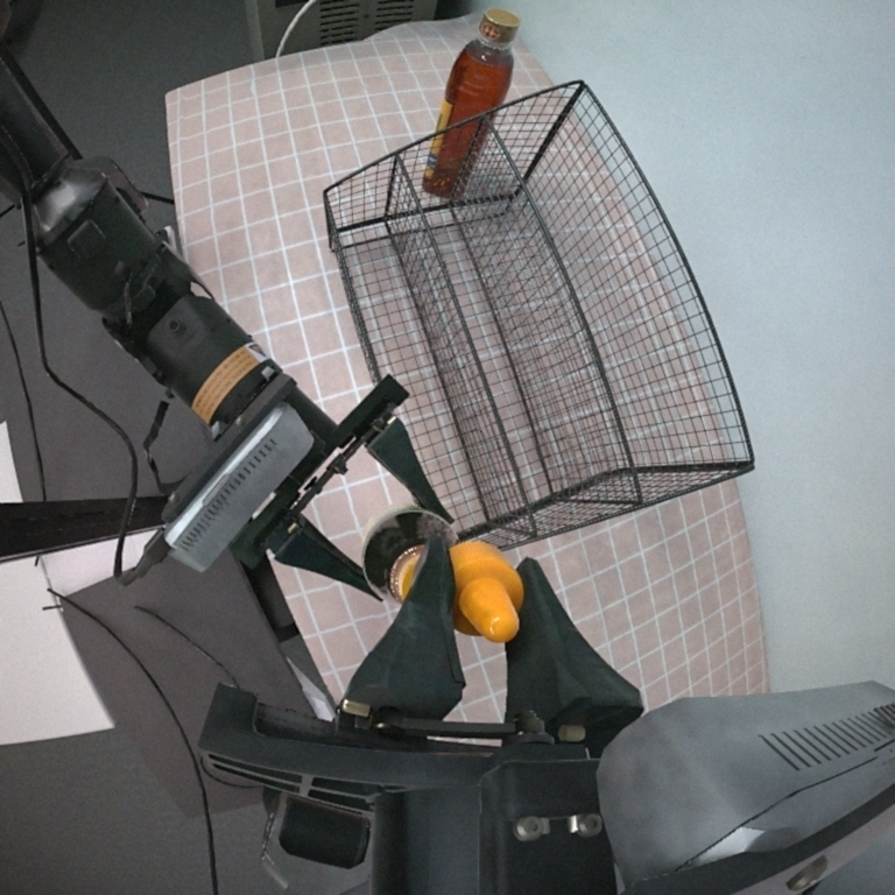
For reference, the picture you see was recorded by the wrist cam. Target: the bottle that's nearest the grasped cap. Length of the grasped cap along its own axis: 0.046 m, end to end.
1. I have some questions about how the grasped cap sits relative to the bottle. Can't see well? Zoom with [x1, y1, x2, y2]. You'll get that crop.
[330, 440, 570, 680]
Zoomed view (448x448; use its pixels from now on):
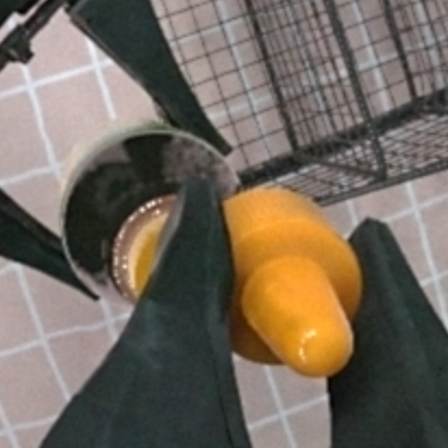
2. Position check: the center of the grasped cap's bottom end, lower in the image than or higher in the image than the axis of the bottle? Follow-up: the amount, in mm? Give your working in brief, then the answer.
Leading end at (264, 261), bottle at (192, 278)
Gap along the axis ≈ 12.4 mm
Pushed straight on, it lands at (250, 250)
Its miss has a component of 25.8 px toward the top of the picture
Scale that way ≈ 4.43 px/mm
Offset = 25.8 / 4.43 = 5.8 mm
Answer: 5.8 mm higher
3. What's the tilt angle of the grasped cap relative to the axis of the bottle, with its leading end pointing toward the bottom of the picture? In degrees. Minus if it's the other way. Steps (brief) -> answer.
Leading end at (264, 261)
30 mm back along its center line: (298, 317)
If it were straight, that would be at (306, 297)
The difference has a component of 20.2 px toward the bottom of the picture
At about 5.54 px/mm, that's 20.2 / 5.54 = 3.6 mm
Its rear end leans asin(3.6 / 30) = 7° that way, so its leading end points toward the top of the picture
Answer: -7
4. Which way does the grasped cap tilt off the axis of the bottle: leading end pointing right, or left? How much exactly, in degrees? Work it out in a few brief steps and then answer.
Leading end at (264, 261)
30 mm back along its center line: (298, 317)
If it were straight, that would be at (306, 297)
The difference has a component of 7.5 px left
At about 5.63 px/mm, that's 7.5 / 5.63 = 1.3 mm
Its rear end leans asin(1.3 / 30) = 2° that way, so its leading end points right
Answer: 2 degrees right
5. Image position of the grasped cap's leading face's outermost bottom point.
(262, 331)
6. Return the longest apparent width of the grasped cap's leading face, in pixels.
155
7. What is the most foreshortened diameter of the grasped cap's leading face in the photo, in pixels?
141
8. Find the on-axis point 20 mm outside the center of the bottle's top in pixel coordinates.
(209, 301)
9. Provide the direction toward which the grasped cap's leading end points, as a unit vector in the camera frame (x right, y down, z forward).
[-0.14, -0.04, 0.99]
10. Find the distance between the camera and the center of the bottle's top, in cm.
18.6 cm
